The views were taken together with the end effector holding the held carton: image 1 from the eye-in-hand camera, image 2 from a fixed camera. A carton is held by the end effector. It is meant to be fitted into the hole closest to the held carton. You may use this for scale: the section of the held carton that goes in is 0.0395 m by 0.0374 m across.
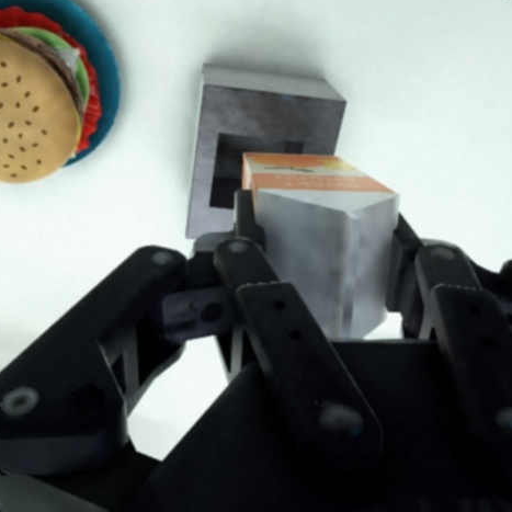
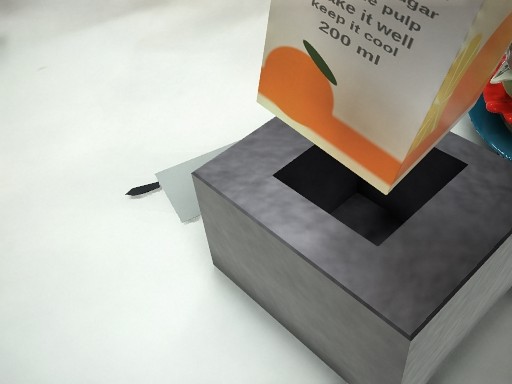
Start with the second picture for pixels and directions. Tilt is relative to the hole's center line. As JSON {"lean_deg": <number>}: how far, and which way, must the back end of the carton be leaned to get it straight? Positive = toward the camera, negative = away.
{"lean_deg": -5}

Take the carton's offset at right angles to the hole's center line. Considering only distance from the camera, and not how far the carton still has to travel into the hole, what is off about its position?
It is too close to the camera

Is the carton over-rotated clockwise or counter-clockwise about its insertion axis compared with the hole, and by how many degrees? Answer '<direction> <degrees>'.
counter-clockwise 5

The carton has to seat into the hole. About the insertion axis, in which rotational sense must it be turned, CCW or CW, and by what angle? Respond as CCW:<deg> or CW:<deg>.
CW:5

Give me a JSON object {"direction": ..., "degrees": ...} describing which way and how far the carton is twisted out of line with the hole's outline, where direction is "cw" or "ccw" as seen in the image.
{"direction": "ccw", "degrees": 5}

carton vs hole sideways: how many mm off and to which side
1.6 mm, left

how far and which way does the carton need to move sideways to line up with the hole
1.6 mm right

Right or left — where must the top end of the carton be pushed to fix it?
It must be pushed to the left.

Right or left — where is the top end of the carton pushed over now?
It is pushed over to the right.
